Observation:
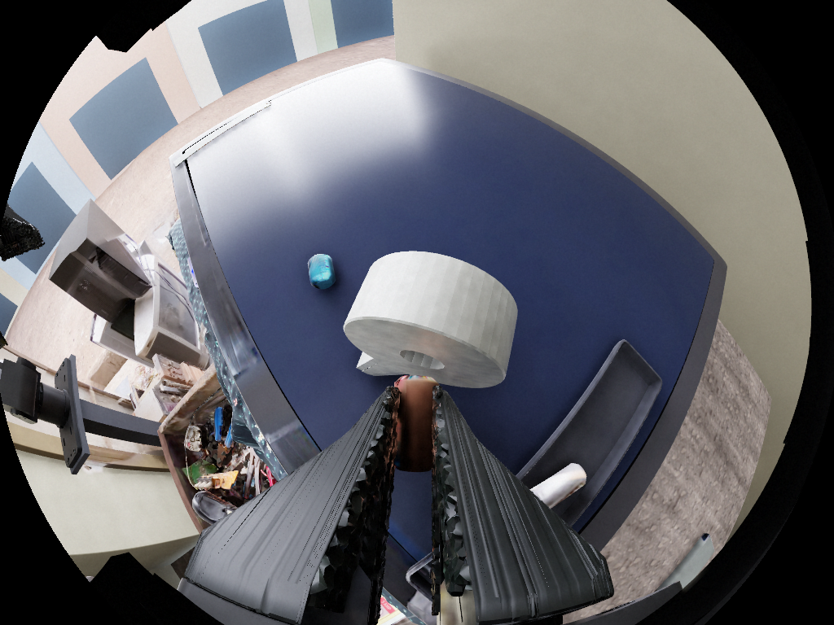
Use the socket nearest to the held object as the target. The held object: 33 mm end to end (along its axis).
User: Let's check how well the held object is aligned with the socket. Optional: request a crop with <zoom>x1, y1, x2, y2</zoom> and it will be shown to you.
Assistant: <zoom>340, 290, 550, 500</zoom>
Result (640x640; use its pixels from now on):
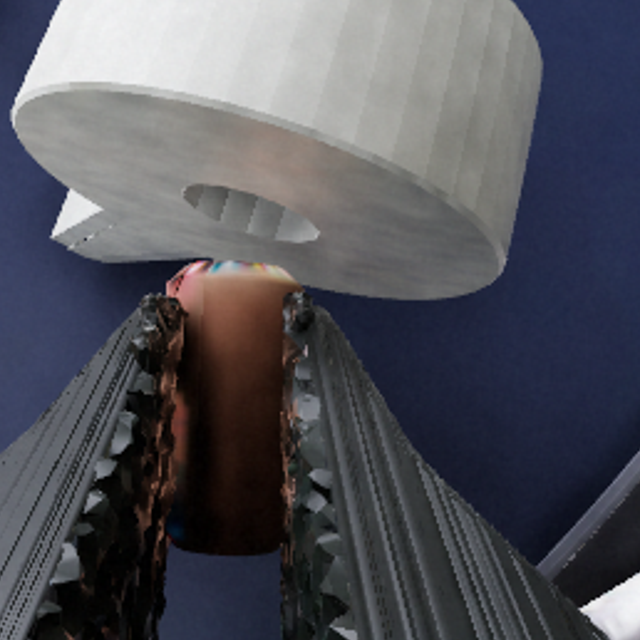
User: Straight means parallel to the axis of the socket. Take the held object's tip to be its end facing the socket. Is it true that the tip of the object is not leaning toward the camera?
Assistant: No
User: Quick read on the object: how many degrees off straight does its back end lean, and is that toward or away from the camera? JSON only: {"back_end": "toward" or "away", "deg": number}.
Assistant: {"back_end": "away", "deg": 3}
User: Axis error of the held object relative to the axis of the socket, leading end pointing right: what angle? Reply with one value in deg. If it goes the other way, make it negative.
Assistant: -15
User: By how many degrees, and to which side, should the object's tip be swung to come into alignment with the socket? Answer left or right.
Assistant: 15 degrees, right
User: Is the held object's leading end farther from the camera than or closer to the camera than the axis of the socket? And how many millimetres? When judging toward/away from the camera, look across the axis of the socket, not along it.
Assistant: Closer, 2 mm
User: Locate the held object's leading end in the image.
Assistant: [236, 268]
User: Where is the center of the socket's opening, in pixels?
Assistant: [249, 214]
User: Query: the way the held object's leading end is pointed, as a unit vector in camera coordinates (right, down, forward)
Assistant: [0.04, -0.93, 0.37]
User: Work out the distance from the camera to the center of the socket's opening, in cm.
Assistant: 10.9 cm
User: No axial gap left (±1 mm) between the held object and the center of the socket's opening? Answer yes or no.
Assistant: No
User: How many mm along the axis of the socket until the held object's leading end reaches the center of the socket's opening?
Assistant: 7 mm
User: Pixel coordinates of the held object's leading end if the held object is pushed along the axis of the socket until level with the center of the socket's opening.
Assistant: [254, 212]
